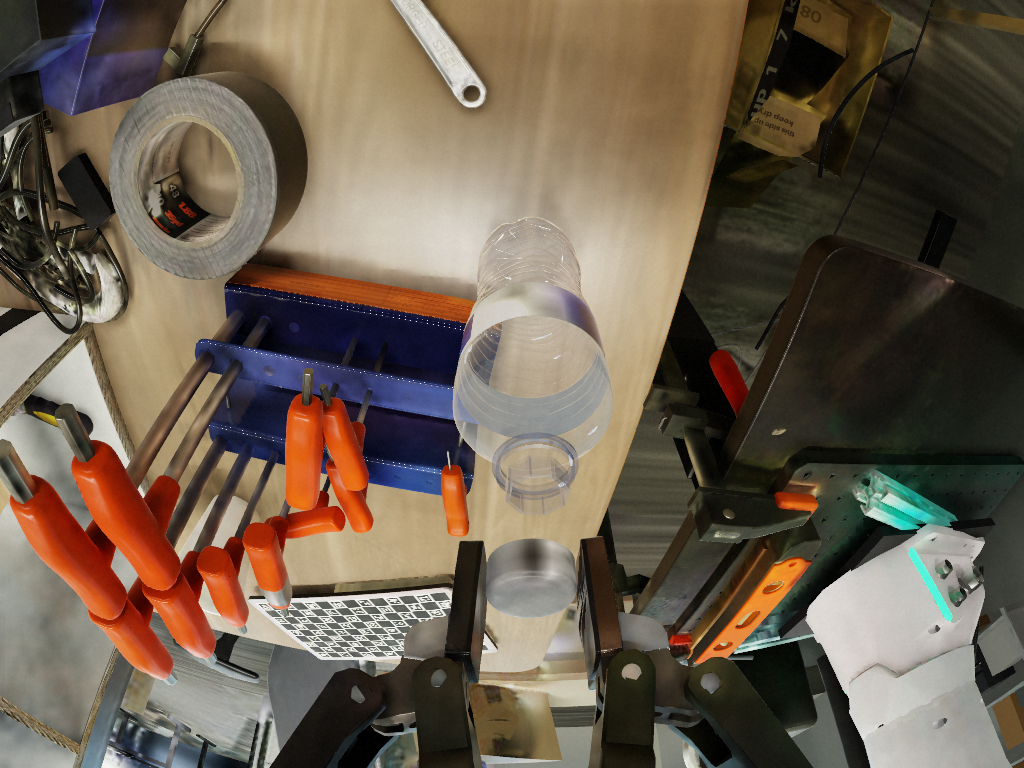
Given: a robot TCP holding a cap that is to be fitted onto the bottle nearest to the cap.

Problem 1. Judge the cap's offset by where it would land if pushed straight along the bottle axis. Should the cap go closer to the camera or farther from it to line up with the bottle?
Closer

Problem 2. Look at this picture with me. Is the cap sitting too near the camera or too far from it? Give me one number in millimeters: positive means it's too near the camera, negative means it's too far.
-2.0 mm

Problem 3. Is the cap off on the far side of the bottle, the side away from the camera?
Yes

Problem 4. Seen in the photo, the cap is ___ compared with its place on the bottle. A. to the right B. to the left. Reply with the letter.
B

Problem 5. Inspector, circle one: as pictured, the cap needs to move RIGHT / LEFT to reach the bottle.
Right

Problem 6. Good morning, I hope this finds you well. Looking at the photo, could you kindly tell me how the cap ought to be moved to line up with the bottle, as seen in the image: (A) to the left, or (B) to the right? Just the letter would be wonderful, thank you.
B
